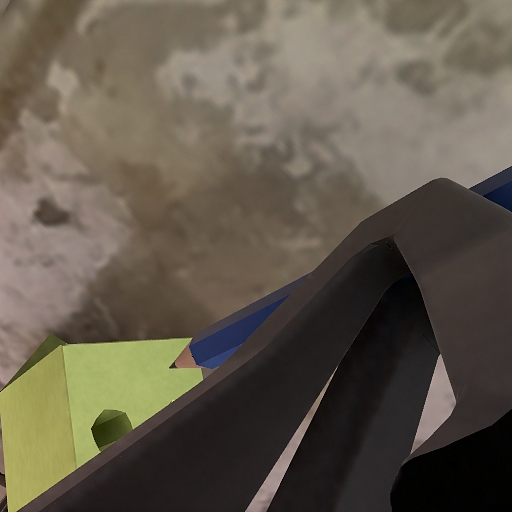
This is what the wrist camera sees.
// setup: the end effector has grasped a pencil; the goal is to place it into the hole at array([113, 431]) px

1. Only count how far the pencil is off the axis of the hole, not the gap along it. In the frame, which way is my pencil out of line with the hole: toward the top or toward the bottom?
top
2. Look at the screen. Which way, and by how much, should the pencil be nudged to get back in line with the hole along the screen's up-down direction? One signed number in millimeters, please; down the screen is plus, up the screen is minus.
+7 mm
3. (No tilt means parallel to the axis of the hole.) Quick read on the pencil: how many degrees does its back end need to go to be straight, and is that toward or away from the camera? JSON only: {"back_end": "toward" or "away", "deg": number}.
{"back_end": "toward", "deg": 5.6}
